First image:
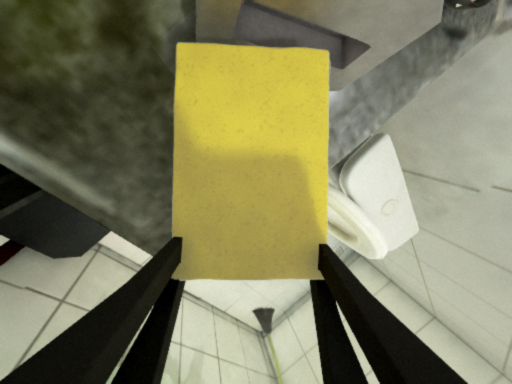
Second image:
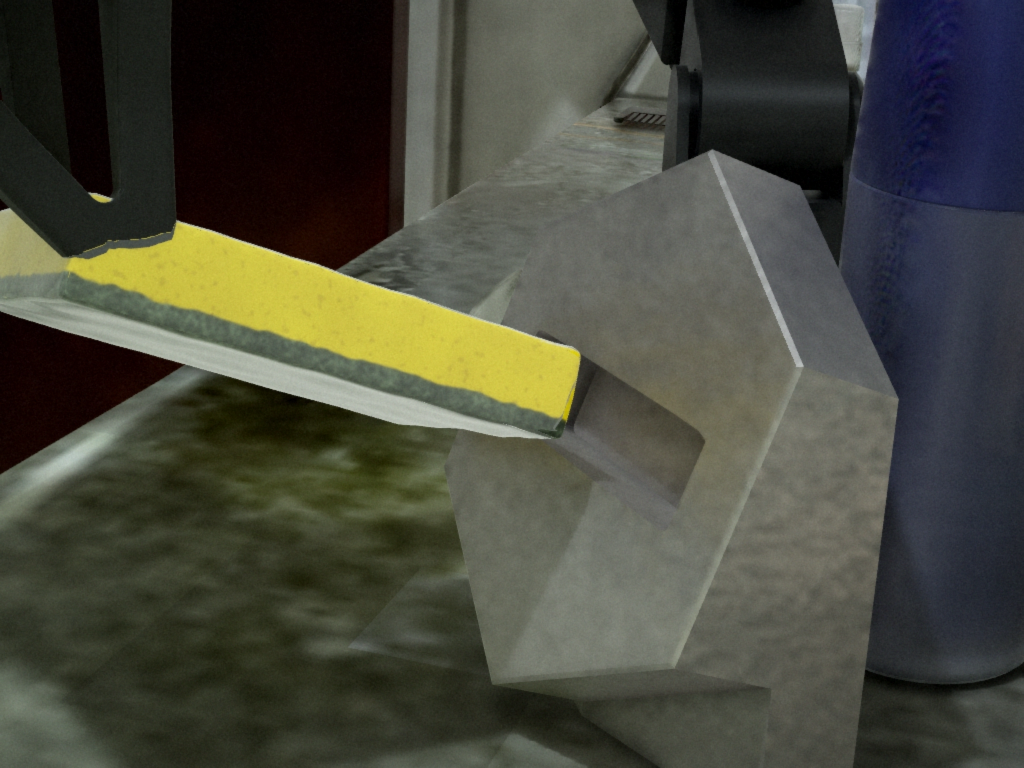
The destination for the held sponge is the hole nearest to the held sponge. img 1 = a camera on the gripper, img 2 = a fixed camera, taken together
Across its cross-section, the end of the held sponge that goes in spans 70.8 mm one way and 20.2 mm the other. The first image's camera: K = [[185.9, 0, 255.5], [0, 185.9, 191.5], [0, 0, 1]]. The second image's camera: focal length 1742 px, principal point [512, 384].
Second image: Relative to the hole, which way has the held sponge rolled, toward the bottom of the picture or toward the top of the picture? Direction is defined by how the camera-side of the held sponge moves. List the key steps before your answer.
Across its leading end, its midline runs from [477, 435] to [498, 346]
Matched to the hole, that would run from [471, 432] to [504, 349]
So it's rolled about 17° toward the top of the picture
So: Up
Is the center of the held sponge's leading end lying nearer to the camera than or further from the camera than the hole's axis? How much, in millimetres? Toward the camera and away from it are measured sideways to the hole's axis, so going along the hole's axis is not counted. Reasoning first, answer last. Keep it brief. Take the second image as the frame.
The second image: leading end at [487, 391], hole at [597, 423]
The first image: leading end at [253, 58], hole at [303, 41]
Let g be the gap along the axis, d the offset away from the second image's camera, and s the offset downward in the second image
s ≈ 0.0 mm
In the second image it looks 24.8 mm out along the axis: 0.83 g + 0.56 d = 24.8
In the first image it looks -24.4 mm across the axis (right is positive): -0.92 d - 0.38 s = -24.4
Solving: g = 12.0 mm, d = 26.5 mm
So: 26.5 mm further
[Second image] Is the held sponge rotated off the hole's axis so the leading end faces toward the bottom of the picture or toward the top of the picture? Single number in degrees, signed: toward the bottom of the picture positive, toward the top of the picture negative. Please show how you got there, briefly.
Leading end at [487, 391]
50 mm back along its center line: [284, 330]
If it were straight, that would be at [284, 331]
The difference has a component of 0.9 px toward the top of the picture
At about 4.92 px/mm, that's 0.9 / 4.92 = 0.2 mm
Its back end leans asin(0.2 / 50) = 0° that way
So: 0
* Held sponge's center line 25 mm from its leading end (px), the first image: [252, 108]
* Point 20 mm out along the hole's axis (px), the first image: [303, 79]
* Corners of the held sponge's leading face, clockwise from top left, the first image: [174, 38], [331, 45], [315, 74], [189, 69]
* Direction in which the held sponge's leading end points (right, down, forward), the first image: [0.02, -1.00, 0.01]
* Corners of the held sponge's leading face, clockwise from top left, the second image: [421, 344], [588, 348], [566, 444], [401, 427]
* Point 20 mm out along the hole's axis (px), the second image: [518, 400]
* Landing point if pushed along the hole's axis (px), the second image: [532, 404]
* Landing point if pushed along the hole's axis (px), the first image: [253, 34]
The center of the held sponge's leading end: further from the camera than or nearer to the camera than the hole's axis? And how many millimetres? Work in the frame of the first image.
6.8 mm nearer
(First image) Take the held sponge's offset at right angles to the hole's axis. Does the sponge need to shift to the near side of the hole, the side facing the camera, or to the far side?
far
